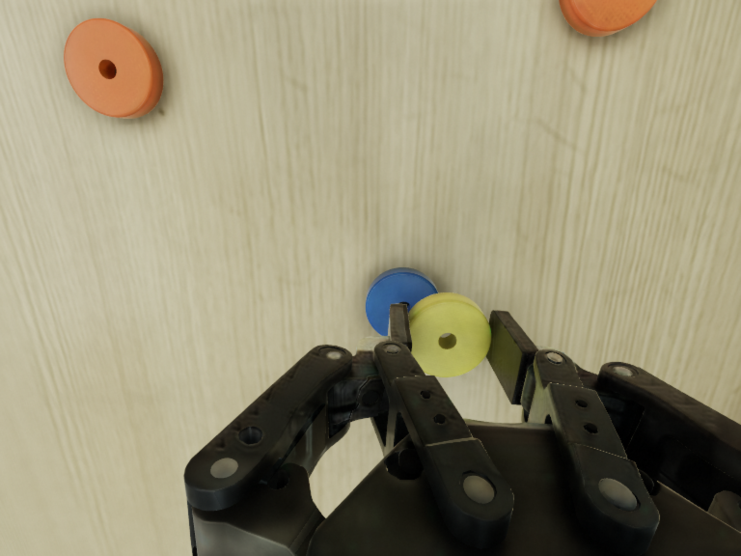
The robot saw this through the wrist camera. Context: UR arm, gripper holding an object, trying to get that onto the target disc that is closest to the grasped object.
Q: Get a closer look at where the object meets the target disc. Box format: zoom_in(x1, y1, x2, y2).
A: zoom_in(300, 210, 570, 480)
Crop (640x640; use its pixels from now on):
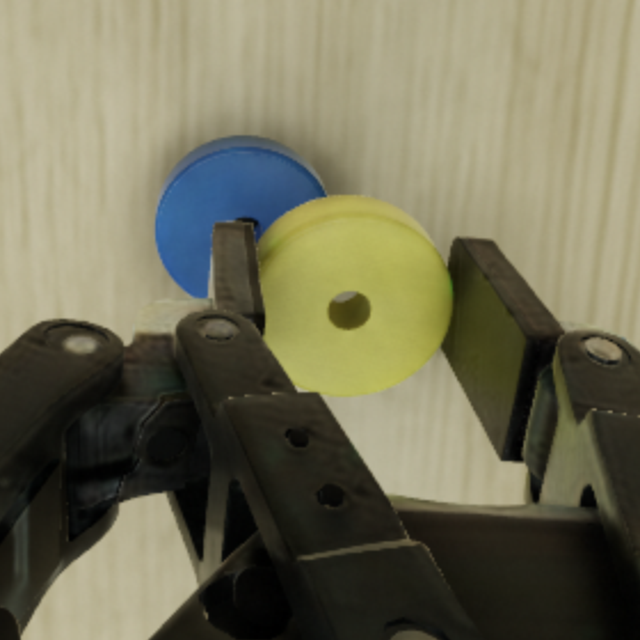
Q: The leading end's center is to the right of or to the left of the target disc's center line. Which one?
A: right
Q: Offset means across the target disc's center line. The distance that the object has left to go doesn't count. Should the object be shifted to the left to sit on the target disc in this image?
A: Yes
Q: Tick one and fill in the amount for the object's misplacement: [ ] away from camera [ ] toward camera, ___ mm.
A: Away from camera, 6 mm
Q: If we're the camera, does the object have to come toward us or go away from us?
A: toward us
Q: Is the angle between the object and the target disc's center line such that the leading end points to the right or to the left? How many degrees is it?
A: 0°
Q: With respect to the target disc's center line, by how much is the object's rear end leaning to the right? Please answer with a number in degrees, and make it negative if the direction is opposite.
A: 0
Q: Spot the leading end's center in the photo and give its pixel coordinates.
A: (340,283)
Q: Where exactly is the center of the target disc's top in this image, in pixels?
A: (244,233)
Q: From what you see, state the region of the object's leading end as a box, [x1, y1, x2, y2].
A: [242, 192, 439, 368]
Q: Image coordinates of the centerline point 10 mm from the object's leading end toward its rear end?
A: (350,310)
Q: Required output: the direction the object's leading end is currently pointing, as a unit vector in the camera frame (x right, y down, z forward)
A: [0.01, -0.34, 0.94]
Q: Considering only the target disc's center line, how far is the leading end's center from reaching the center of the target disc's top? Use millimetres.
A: 20 mm
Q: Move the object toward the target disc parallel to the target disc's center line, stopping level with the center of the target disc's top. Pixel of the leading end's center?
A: (326,240)
